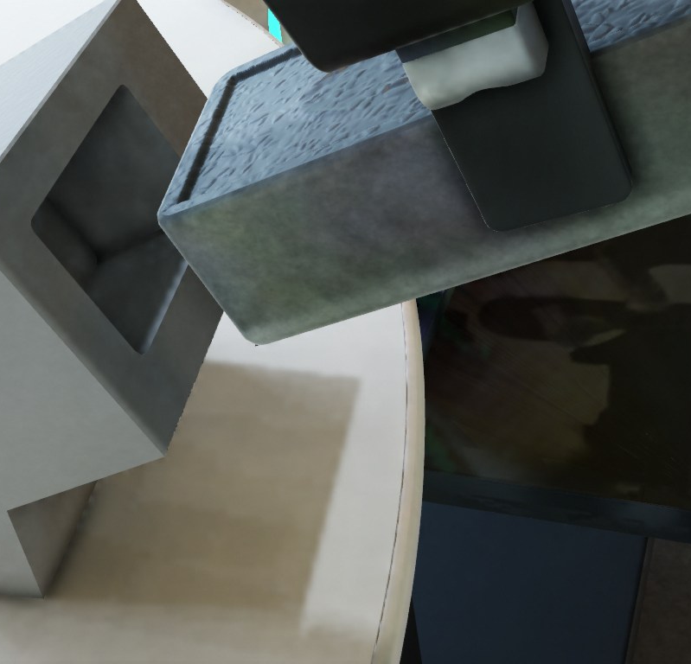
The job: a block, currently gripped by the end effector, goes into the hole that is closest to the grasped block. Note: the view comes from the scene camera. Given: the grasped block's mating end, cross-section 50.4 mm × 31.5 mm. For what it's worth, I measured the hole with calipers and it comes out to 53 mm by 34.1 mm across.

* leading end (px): (228, 208)
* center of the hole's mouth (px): (132, 213)
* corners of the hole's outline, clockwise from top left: (122, 80), (215, 205), (143, 360), (27, 224)
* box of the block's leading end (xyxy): [148, 78, 292, 348]
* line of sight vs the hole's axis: 56°
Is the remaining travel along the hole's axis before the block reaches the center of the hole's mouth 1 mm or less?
no
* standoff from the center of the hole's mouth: 21 mm
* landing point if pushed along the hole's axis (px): (145, 246)
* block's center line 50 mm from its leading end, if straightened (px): (463, 98)
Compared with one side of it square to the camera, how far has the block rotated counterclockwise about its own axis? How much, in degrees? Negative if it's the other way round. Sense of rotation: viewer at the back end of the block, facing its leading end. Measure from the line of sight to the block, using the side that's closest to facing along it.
28
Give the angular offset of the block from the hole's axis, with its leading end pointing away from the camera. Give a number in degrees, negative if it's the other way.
-1
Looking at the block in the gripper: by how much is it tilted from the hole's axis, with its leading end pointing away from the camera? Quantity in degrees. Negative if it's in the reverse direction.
-1
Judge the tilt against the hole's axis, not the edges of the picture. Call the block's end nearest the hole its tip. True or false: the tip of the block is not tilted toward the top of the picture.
False
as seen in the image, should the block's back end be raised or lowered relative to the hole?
it should be raised.
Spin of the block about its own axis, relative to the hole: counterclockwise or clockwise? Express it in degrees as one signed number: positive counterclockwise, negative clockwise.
3
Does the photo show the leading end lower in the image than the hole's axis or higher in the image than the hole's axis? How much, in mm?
lower, 7 mm
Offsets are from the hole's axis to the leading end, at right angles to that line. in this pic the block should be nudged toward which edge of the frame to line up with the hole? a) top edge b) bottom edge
a
